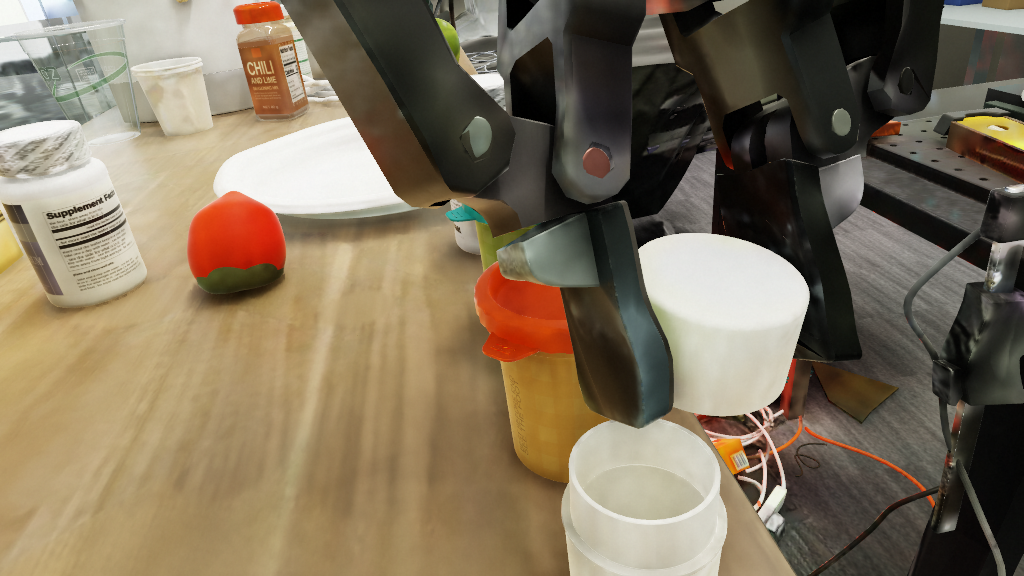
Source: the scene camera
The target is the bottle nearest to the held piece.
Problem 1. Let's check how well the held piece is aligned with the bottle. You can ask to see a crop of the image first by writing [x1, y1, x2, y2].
[540, 216, 900, 576]
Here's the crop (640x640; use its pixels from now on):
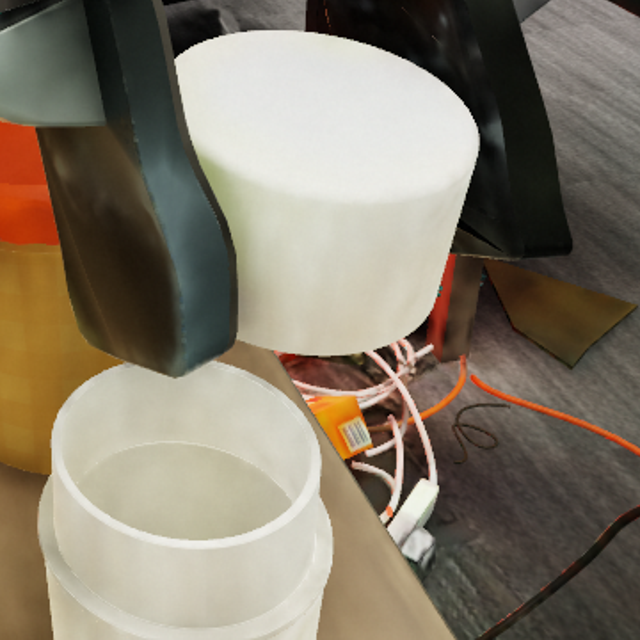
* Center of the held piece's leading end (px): [281, 250]
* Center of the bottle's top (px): [183, 441]
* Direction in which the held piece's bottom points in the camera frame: [-0.02, 0.83, 0.55]
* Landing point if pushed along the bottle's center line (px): [274, 373]
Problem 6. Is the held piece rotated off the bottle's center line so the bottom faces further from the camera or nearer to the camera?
Further
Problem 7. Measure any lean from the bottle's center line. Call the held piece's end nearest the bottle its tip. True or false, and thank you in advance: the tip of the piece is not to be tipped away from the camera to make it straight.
True
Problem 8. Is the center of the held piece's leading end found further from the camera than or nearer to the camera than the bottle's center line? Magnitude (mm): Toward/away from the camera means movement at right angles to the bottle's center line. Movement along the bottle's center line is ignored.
Further, 13 mm
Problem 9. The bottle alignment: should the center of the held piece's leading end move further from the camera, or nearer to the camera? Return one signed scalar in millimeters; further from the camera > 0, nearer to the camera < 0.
-13
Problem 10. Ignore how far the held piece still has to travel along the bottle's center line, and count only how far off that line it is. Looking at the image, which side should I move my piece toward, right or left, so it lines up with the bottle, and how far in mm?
Left, 10 mm
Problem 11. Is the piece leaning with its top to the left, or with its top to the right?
Top to the right
